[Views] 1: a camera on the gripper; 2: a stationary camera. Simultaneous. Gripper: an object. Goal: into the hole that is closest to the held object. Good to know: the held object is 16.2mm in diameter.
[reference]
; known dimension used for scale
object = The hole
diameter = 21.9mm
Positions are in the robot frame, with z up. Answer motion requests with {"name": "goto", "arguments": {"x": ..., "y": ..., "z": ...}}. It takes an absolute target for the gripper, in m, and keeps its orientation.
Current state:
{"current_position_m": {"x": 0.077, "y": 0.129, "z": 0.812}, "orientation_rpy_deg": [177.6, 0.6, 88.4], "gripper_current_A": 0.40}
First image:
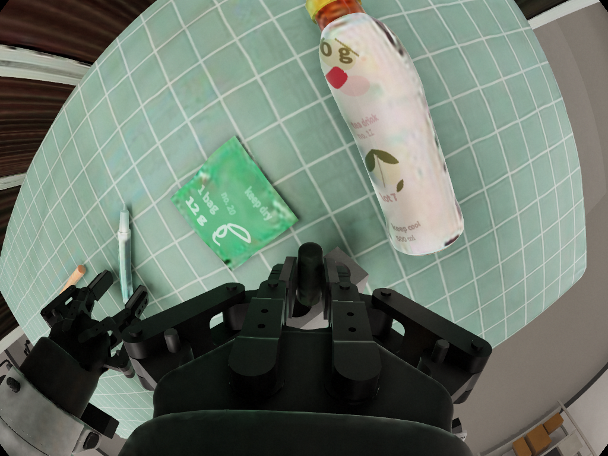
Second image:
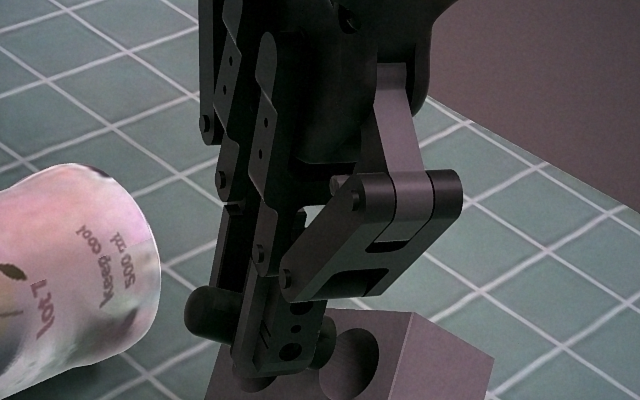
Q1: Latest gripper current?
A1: 0.40 A

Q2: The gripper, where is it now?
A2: {"x": 0.077, "y": 0.129, "z": 0.812}
